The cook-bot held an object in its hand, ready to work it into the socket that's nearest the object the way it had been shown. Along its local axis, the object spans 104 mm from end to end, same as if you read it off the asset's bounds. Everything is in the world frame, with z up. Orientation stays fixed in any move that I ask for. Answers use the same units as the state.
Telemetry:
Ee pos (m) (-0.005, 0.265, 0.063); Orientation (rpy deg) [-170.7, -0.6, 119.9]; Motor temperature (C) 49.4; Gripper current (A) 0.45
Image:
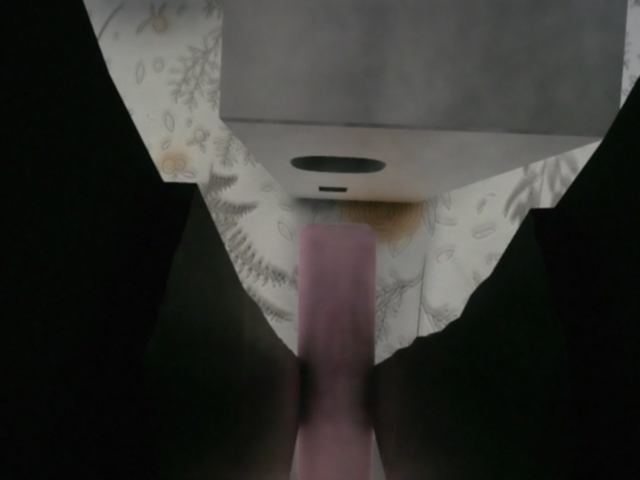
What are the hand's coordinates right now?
(-0.005, 0.265, 0.063)
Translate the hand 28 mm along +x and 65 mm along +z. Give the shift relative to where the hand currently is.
(0.028, 0.000, 0.065)
